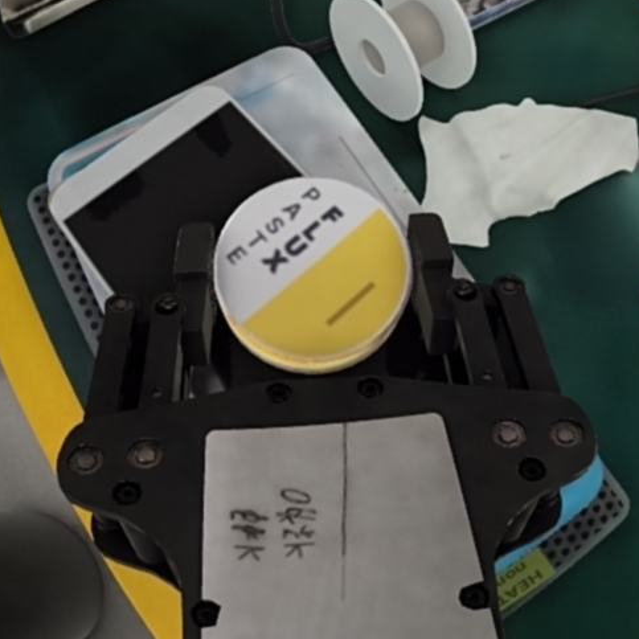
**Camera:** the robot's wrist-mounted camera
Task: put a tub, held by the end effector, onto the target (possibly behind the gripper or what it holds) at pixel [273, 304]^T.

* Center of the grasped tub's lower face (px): (312, 284)
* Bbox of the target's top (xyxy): [38, 73, 538, 579]
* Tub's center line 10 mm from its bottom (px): (312, 272)
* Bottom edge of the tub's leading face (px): (313, 374)
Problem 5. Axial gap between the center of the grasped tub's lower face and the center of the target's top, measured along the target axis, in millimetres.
Can't tell exactly from nearly end-on: roughly 0 to 7 mm. A look from the side would settle it.
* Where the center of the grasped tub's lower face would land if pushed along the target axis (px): (311, 288)
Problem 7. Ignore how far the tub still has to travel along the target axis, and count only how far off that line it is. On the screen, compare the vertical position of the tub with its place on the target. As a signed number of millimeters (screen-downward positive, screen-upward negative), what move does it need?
+4.5 mm
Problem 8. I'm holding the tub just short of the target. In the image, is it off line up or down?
up
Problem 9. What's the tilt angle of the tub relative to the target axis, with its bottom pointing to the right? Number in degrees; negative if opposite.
+0.8
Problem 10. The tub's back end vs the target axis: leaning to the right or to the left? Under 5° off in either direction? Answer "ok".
ok
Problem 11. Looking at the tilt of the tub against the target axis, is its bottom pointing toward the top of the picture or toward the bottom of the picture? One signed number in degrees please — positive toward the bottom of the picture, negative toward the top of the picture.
+2.2
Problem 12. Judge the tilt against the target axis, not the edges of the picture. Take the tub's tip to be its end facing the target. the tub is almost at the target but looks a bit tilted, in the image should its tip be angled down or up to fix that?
its tip should be angled up.
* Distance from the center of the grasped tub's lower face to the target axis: 11.3 mm
